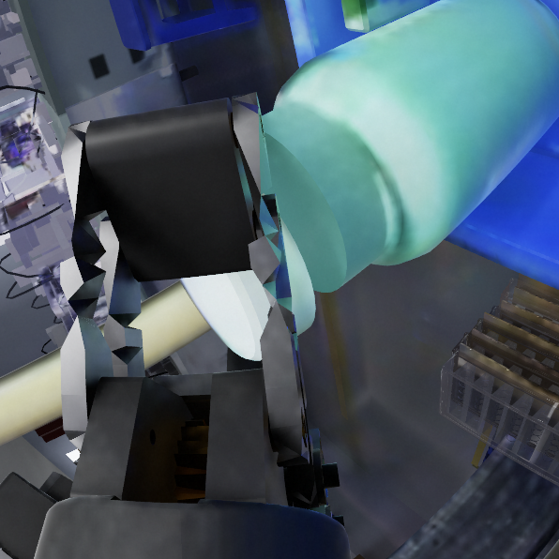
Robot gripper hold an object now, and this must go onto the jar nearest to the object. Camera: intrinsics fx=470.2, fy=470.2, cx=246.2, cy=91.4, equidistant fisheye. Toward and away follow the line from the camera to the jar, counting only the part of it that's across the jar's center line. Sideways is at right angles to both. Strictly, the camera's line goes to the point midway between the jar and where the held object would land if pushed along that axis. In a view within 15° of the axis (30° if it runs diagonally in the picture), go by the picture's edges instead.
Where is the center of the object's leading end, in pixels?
(248, 245)
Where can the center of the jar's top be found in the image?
(279, 213)
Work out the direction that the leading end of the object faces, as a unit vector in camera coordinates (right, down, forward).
[0.82, -0.34, 0.46]
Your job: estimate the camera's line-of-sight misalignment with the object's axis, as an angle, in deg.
70°
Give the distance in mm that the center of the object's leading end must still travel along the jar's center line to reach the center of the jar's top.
11.2 mm
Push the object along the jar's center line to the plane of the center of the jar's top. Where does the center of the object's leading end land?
(275, 229)
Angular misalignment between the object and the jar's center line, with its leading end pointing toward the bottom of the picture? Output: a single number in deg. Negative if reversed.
2
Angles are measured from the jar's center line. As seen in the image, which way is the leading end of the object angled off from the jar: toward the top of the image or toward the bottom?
bottom
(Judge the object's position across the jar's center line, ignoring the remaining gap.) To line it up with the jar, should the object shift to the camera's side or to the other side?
the camera's side
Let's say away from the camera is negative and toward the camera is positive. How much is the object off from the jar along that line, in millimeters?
-9.7 mm
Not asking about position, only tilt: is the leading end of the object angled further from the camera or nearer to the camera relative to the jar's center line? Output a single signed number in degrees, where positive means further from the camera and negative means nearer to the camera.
1
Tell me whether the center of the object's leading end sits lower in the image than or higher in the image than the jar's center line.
lower
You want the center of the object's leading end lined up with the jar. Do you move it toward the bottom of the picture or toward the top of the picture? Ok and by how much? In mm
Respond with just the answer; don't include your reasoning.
up, 3.7 mm
